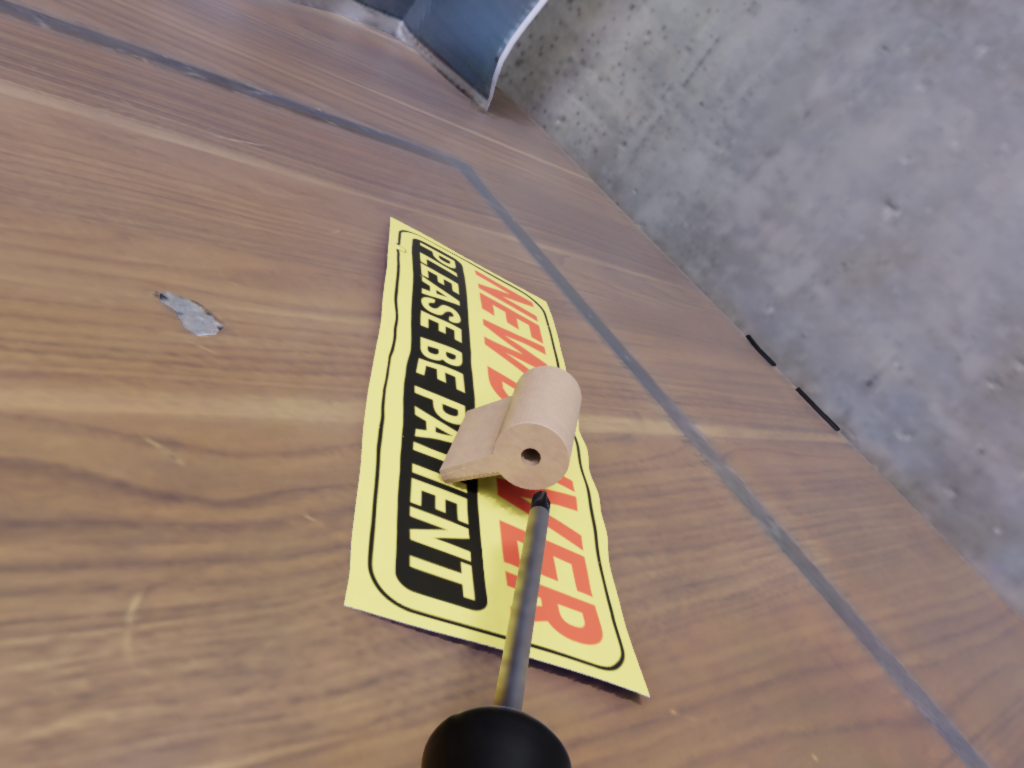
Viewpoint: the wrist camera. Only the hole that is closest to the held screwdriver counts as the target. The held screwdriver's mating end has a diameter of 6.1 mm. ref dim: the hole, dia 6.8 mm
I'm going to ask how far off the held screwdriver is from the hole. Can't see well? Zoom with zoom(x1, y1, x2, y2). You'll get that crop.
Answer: zoom(490, 420, 620, 550)
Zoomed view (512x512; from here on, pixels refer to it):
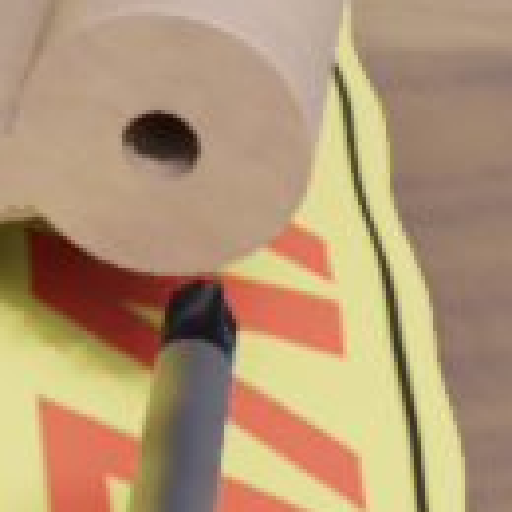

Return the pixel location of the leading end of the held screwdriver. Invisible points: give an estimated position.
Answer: (208, 282)

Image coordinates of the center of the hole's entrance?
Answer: (160, 146)

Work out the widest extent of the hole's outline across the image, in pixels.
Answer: 79 px

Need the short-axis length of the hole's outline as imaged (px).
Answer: 68 px

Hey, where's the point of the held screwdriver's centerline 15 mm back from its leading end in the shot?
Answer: (191, 379)

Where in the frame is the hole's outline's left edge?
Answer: (121, 136)

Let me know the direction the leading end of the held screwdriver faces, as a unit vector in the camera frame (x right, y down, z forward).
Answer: [0.12, -0.36, 0.93]

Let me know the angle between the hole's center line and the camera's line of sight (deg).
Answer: 31 deg

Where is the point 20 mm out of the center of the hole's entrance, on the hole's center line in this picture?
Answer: (124, 272)

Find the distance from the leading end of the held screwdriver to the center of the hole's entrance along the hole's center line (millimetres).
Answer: 21 mm

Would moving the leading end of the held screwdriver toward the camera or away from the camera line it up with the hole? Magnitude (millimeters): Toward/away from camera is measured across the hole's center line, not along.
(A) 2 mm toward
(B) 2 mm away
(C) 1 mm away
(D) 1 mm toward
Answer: B

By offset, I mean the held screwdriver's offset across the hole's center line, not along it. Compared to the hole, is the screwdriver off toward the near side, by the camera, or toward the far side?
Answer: Toward the near side, 2 mm.

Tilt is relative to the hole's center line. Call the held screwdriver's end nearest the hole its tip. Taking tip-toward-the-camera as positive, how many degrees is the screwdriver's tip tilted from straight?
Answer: -4 degrees

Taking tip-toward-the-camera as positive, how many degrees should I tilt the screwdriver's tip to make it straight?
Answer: 4 degrees

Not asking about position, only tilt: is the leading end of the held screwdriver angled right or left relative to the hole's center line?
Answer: left

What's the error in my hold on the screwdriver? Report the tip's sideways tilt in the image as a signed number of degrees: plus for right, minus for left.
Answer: -2°

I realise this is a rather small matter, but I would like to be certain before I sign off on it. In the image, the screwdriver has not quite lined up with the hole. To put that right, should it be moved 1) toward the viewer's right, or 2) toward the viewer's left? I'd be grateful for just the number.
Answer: 2

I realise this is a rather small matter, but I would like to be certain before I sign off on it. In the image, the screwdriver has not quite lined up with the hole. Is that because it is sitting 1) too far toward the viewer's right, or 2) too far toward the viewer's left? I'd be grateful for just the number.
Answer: 1
